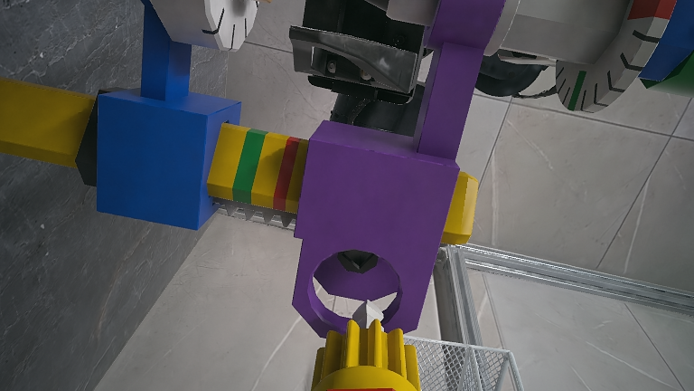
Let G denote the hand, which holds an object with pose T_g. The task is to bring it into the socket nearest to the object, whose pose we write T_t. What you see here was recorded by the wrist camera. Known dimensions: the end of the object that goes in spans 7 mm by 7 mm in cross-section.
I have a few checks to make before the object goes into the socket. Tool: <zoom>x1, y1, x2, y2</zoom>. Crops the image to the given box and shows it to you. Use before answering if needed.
<zoom>260, 171, 480, 391</zoom>
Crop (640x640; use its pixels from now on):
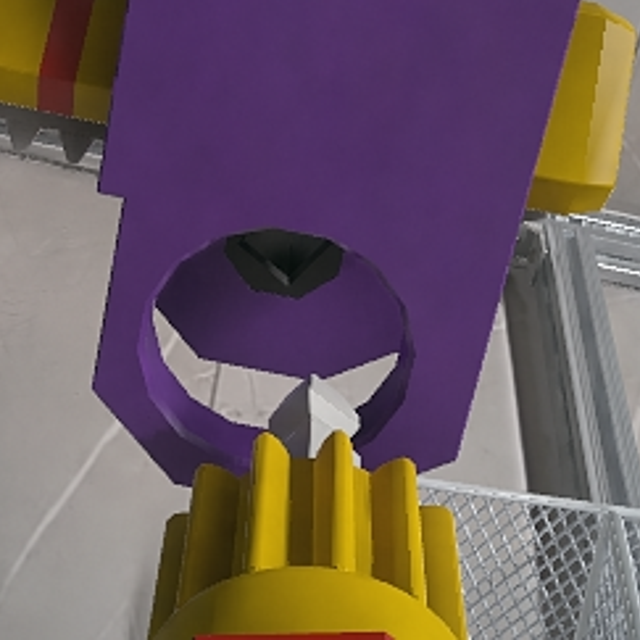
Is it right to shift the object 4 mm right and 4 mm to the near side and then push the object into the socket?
Not yet. That move goes the wrong way. Swing the object's back end 5° to the near side, pivoting on its leading end. Move the object 4 mm left and 4 mm to the near side. Then guide it straight in.
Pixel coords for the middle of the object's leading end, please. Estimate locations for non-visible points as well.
[314, 396]
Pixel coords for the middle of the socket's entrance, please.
[285, 242]
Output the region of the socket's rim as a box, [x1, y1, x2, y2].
[243, 203, 328, 281]
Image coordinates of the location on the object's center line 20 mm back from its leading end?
[311, 526]
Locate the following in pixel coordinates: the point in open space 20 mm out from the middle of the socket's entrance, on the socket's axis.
[278, 317]
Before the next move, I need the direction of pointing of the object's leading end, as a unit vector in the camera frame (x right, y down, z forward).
[0.05, -0.39, 0.92]
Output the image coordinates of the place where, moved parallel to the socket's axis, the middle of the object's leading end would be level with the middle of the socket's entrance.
[318, 271]
